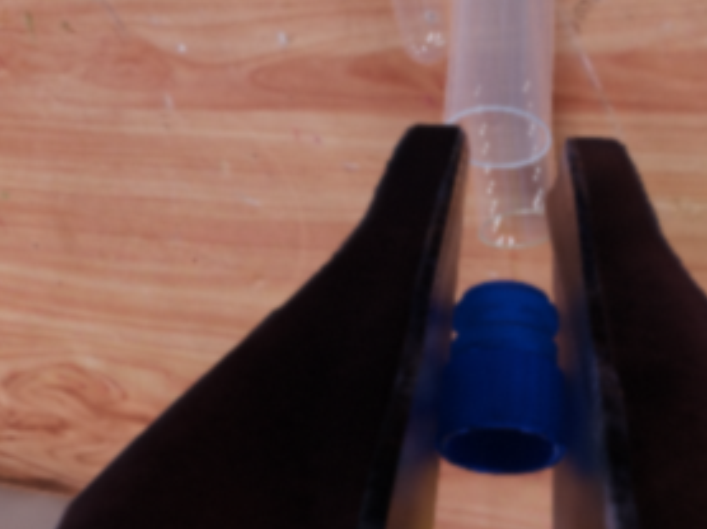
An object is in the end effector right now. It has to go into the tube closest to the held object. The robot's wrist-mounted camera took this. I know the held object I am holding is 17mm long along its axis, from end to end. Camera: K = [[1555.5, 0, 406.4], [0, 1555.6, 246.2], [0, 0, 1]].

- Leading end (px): [506, 301]
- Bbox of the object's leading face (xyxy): [453, 276, 558, 325]
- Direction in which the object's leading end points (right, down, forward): [0.07, -0.87, 0.49]
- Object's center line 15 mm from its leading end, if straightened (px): [499, 435]

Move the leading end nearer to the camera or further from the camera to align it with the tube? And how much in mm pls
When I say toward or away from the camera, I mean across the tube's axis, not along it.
Further, 0.2 mm

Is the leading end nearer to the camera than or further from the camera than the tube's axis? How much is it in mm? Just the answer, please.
Nearer, 0.2 mm
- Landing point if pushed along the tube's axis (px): [514, 139]
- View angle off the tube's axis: 57 deg
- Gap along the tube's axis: 20.1 mm
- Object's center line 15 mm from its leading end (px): [500, 435]
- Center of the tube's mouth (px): [496, 139]
